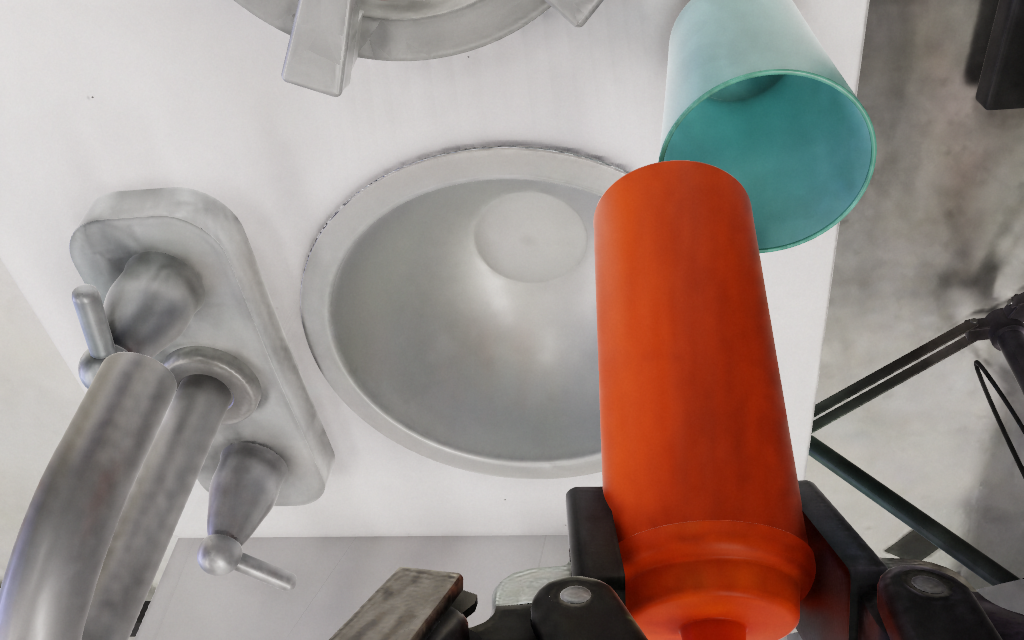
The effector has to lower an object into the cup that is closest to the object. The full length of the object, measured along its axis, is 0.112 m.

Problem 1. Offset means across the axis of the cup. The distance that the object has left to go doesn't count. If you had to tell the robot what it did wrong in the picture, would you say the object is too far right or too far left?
I'd say it's too far left.
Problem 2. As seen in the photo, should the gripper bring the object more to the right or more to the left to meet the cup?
It should bring it more to the right.
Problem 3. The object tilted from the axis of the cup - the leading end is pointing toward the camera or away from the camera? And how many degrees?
10 degrees toward
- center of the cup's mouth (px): (765, 169)
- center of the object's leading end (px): (671, 216)
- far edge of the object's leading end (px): (682, 266)
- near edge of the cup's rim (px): (754, 77)
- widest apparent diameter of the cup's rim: 213 px
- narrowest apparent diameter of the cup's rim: 170 px
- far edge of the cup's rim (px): (774, 248)
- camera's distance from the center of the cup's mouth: 21.6 cm
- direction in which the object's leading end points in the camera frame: [0.04, -0.78, 0.62]
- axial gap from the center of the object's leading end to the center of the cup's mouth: 11.8 mm
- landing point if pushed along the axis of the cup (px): (668, 187)
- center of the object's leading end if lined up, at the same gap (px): (771, 198)
